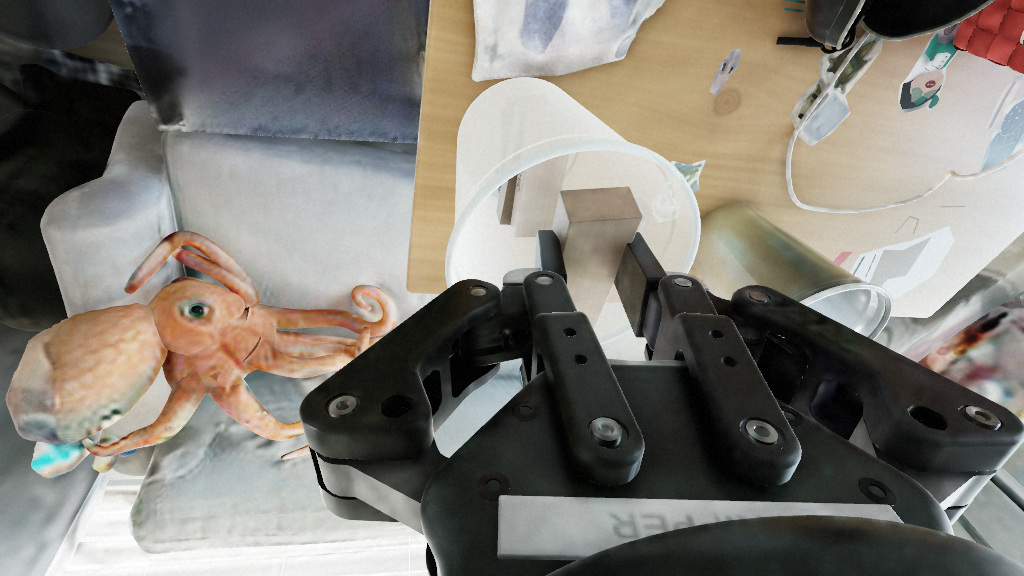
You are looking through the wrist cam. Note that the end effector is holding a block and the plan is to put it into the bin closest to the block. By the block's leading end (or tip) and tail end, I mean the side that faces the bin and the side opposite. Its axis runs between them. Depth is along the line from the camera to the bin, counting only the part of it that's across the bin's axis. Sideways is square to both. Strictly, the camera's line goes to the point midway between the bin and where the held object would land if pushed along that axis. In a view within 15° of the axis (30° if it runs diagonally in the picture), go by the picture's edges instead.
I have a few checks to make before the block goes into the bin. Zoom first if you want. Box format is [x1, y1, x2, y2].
[280, 0, 800, 520]
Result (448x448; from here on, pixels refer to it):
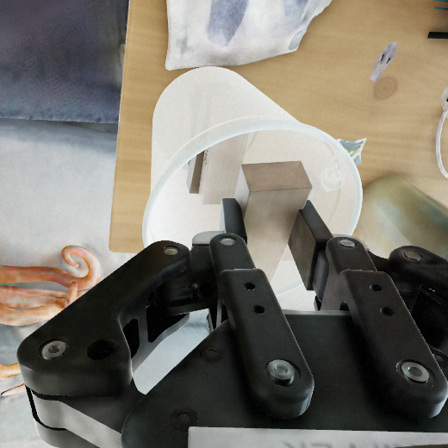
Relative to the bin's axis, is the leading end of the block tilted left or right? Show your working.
Leading end at (253, 222)
10 mm back along its center line: (259, 239)
If it were straight, that would be at (260, 235)
The difference has a component of 2.4 px left
At about 2.24 px/mm, that's 2.4 / 2.24 = 1.1 mm
Its tail end leans asin(1.1 / 10) = 6° that way, so its leading end points right
Answer: Right
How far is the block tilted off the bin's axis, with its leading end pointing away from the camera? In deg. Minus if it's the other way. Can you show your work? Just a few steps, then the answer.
Leading end at (253, 222)
10 mm back along its center line: (259, 239)
If it were straight, that would be at (260, 235)
The difference has a component of 3.5 px farther from the camera
At about 1.61 px/mm, that's 3.5 / 1.61 = 2.2 mm
Its tail end leans asin(2.2 / 10) = 13° that way, so its leading end points closer to the camera
Answer: -13
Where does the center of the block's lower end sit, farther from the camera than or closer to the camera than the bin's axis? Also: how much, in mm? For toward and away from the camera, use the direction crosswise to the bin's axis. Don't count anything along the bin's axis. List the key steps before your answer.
Leading end at (253, 222), bin at (255, 231)
Gap along the axis ≈ 12.4 mm
Pushed straight in, it lands at (247, 207)
Its miss has a component of 25.1 px closer to the camera
Scale that way ≈ 1.5 px/mm
Offset = 25.1 / 1.5 = 16.7 mm
Answer: Closer, 16.7 mm
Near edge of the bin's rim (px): (215, 143)
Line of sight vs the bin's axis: 42°
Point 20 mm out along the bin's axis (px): (266, 256)
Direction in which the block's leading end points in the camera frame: [-0.16, -0.81, 0.56]
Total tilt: 14°
